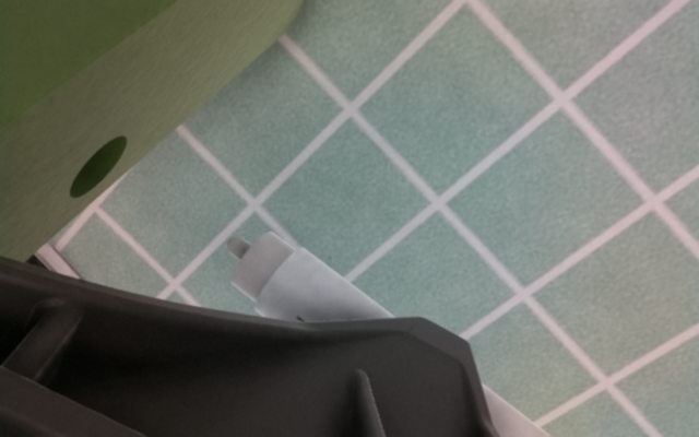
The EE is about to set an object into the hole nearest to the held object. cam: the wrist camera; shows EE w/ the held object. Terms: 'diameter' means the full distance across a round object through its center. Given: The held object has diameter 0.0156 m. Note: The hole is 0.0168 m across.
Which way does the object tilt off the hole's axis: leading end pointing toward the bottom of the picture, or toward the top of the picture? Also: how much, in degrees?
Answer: 1 deg down
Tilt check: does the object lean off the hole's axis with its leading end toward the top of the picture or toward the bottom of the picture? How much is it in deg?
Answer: 1 deg down
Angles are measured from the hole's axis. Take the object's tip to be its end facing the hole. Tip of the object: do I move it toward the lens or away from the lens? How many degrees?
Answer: Toward the lens, 11°
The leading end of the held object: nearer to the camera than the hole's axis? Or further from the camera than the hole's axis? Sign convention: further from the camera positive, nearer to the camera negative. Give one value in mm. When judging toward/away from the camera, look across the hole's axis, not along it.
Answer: -6
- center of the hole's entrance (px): (99, 167)
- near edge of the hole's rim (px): (88, 159)
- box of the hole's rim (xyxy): [69, 135, 126, 198]
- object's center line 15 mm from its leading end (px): (286, 284)
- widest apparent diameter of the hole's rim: 81 px
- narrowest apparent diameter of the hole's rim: 24 px
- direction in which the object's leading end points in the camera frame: [-0.79, -0.58, 0.17]
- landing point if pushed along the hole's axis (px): (109, 142)
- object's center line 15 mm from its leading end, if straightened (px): (286, 286)
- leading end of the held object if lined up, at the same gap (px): (214, 260)
